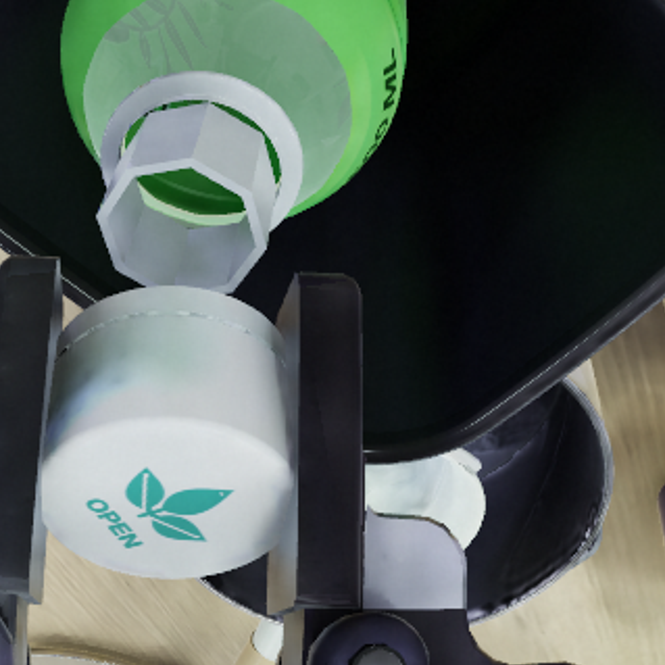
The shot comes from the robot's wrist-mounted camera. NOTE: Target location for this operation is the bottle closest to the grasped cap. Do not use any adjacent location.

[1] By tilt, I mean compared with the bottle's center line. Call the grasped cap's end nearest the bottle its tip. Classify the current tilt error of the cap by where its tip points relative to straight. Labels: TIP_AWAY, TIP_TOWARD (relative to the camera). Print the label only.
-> TIP_TOWARD
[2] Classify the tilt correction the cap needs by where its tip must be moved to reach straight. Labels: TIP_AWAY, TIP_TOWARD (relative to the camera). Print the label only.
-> TIP_AWAY
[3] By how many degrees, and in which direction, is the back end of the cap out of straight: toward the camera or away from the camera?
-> 4°, away from the camera
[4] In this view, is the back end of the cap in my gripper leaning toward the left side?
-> No
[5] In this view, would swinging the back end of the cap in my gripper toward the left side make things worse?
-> No
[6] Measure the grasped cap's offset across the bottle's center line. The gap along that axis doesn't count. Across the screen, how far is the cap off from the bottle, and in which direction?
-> 3.6 mm to the right
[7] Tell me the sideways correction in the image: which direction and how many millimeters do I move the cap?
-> Left, 3.6 mm
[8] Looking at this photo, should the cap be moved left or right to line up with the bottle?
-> It should be moved left.
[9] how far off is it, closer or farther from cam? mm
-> farther, 2.2 mm
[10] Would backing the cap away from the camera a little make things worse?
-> Yes
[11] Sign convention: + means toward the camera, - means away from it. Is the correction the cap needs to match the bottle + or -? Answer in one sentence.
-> The correction is +.
